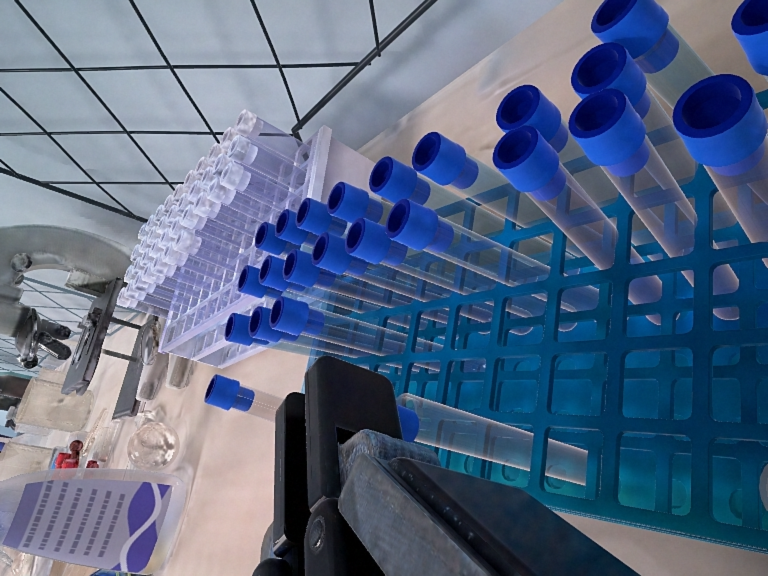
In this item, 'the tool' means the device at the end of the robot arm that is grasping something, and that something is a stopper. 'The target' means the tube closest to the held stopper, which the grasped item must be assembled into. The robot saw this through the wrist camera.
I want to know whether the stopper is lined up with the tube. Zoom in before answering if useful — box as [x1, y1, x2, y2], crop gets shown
[350, 360, 490, 500]
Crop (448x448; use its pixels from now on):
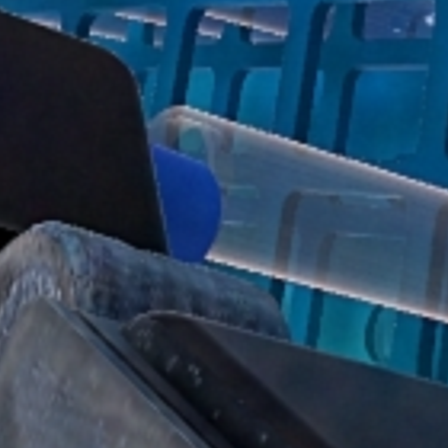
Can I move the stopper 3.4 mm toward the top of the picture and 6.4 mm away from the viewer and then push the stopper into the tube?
No. Tilt the stopper's rear end 4.4 degrees toward the bottom of the picture and 10.5 degrees toward the viewer, pivoting on its leading end. Then make that move, and slide it straight in.
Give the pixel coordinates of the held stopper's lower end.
(190, 224)
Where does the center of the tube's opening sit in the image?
(168, 174)
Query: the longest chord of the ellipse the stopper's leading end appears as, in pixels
126
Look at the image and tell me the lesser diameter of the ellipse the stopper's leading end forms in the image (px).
61
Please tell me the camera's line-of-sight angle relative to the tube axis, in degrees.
51.1
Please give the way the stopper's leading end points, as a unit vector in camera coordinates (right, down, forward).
[0.84, 0.40, 0.37]
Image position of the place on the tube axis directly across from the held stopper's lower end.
(153, 170)
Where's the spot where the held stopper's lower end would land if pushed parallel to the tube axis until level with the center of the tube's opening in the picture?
(206, 228)
